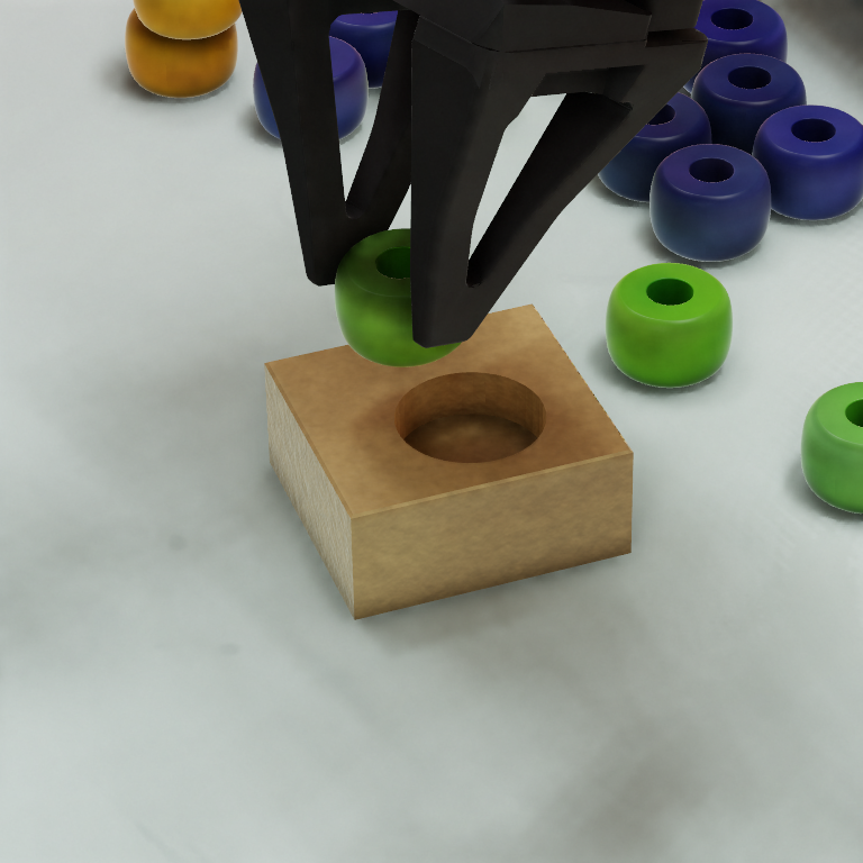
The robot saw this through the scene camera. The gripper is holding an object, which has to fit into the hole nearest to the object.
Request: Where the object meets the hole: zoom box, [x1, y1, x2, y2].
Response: [190, 80, 660, 550]
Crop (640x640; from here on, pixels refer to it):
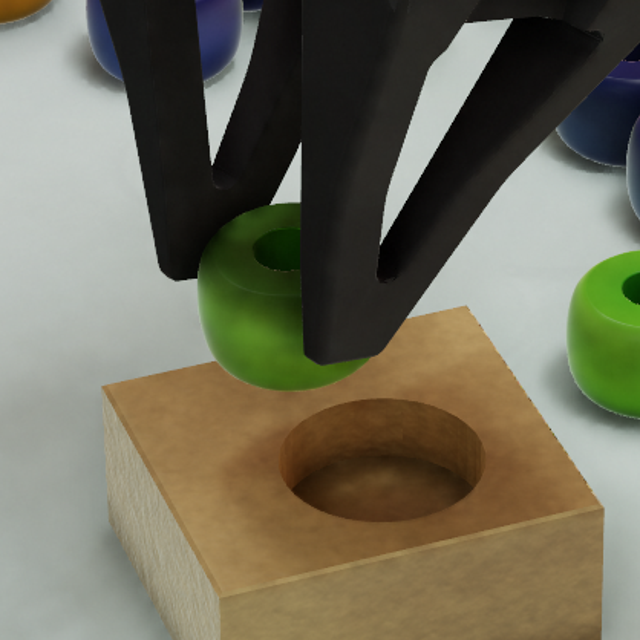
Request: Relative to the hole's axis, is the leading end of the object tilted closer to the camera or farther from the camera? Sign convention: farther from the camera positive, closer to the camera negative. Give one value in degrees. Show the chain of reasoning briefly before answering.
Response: If it were straight, the object would be seen about 55° from end-on
It's seen about 51° from end-on
Its tail end leans 55 - 51 = 4° closer to the camera, so its leading end points farther from the camera
So: 4
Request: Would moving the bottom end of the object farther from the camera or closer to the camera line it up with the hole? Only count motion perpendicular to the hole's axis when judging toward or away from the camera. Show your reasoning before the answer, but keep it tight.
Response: Leading end at (295, 344), hole at (382, 459)
Gap along the axis ≈ 17.0 mm
Pushed straight in, it lands at (298, 433)
Its miss has a component of 27.2 px farther from the camera
Scale that way ≈ 3.85 px/mm
Offset = 27.2 / 3.85 = 7.1 mm
So: closer
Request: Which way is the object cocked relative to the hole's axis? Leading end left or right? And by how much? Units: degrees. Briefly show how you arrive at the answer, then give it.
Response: Leading end at (295, 344)
10 mm back along its center line: (291, 292)
If it were straight, that would be at (294, 290)
The difference has a component of 2.8 px left
At about 6.6 px/mm, that's 2.8 / 6.6 = 0.4 mm
Its tail end leans asin(0.4 / 10) = 2° that way, so its leading end points right
So: 2° right
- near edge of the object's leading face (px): (296, 397)
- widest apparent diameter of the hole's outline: 207 px
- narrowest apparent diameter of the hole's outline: 123 px
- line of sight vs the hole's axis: 53°
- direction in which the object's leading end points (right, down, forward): [0.06, 0.76, 0.65]
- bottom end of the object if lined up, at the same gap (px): (380, 369)
